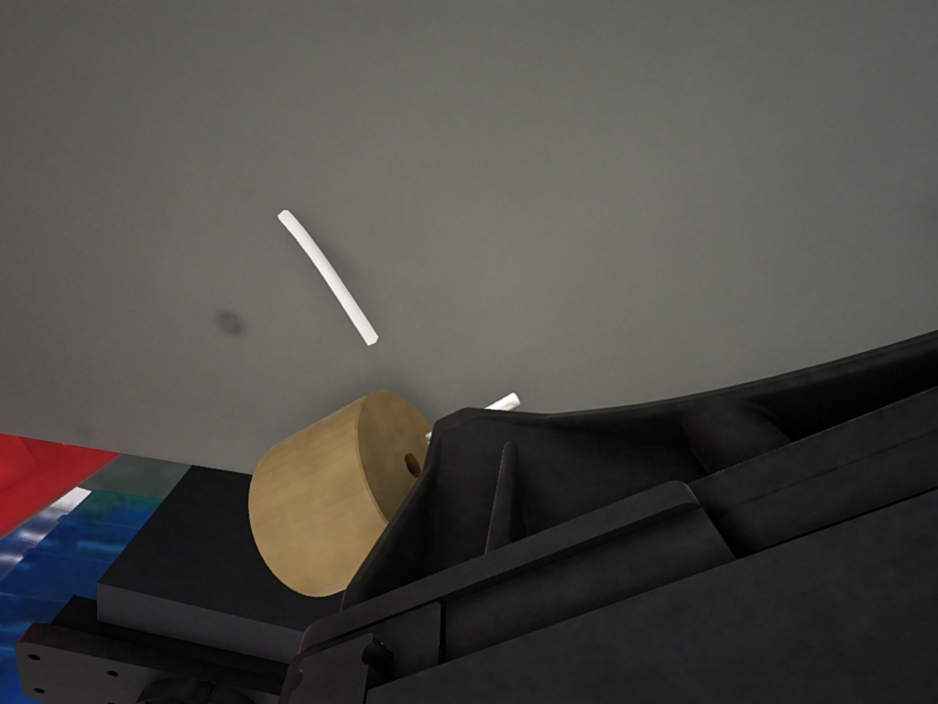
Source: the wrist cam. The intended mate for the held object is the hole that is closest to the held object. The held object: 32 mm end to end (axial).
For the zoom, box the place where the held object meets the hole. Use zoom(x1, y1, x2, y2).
zoom(360, 390, 460, 490)
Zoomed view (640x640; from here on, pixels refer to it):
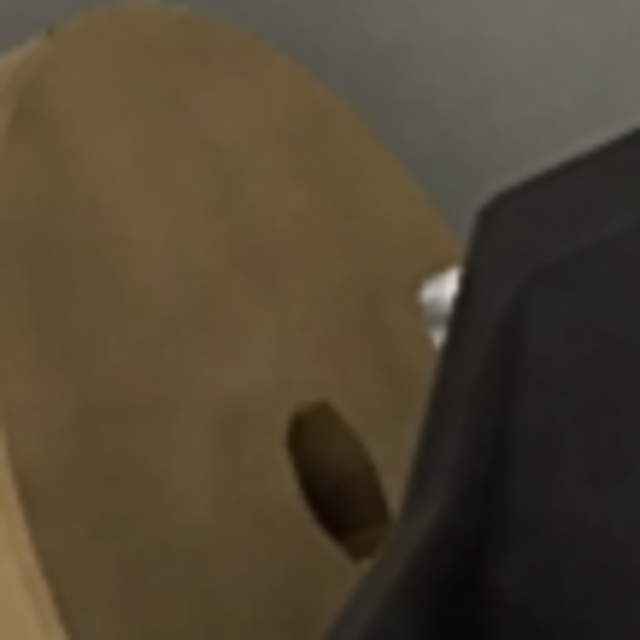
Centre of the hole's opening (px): (339, 480)
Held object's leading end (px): (437, 319)
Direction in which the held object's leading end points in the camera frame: [-0.87, 0.44, 0.23]
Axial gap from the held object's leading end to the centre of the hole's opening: 7.5 mm
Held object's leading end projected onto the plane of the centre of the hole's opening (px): (314, 378)
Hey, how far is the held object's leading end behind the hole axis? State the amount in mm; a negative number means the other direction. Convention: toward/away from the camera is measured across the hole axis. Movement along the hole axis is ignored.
1.7
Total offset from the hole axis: 5.4 mm
